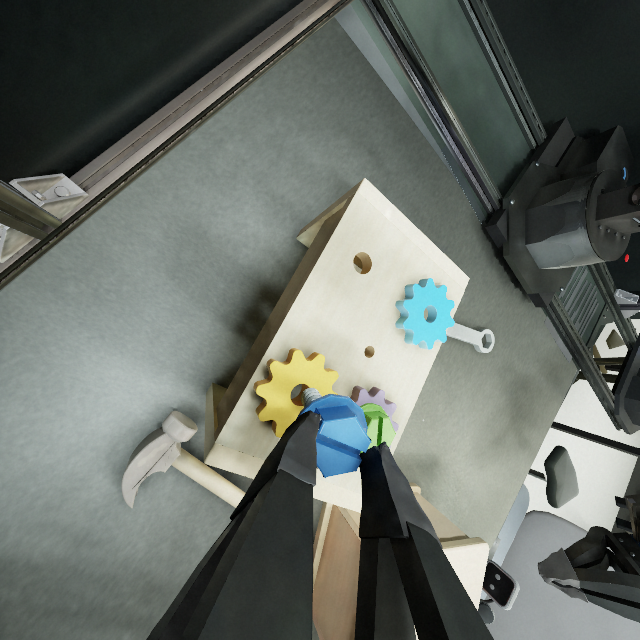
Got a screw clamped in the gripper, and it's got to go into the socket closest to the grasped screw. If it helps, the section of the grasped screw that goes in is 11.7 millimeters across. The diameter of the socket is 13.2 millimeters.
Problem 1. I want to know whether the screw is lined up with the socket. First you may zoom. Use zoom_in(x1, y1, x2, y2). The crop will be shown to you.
zoom_in(280, 340, 380, 440)
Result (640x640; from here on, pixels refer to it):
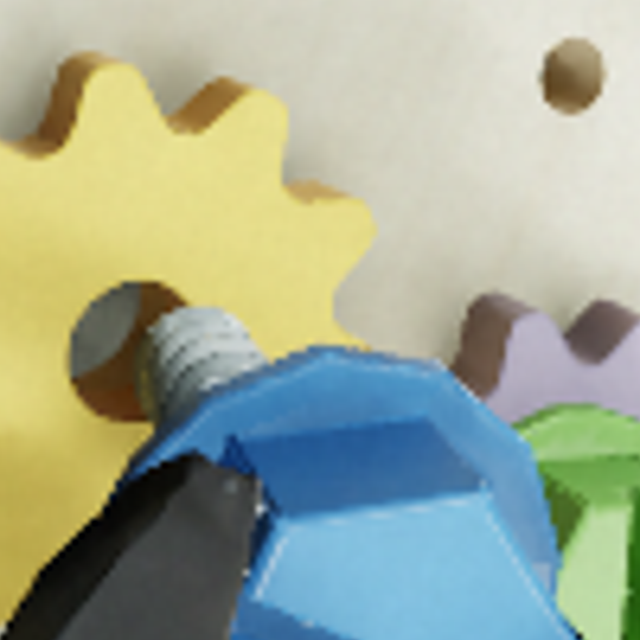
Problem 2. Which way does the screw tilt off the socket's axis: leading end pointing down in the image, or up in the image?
up
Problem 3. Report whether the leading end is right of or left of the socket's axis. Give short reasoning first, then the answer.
Leading end at (187, 361), socket at (135, 351)
Gap along the axis ≈ 1.6 mm
Pushed straight in, it lands at (181, 357)
Its miss has a component of 46.9 px right
Scale that way ≈ 10.0 px/mm
Offset = 46.9 / 10.0 = 4.7 mm
So: right
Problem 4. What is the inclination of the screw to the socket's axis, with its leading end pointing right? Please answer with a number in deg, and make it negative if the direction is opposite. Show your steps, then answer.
Leading end at (187, 361)
50 mm back along its center line: (351, 632)
If it were straight, that would be at (461, 581)
The difference has a component of 107.1 px left
At about 13.44 px/mm, that's 107.1 / 13.44 = 8.0 mm
Its back end leans asin(8.0 / 50) = 9° that way, so its leading end points right
So: 9
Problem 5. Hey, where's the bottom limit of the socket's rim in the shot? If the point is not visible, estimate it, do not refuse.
(135, 421)
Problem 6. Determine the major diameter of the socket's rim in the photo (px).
147 px
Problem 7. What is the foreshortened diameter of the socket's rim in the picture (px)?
127 px
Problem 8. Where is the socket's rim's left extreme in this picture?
(66, 360)
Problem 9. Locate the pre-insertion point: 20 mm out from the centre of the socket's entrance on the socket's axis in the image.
(217, 421)
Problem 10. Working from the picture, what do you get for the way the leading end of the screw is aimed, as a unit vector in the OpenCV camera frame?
[-0.26, -0.08, 0.96]
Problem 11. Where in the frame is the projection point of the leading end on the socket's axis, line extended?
(140, 356)
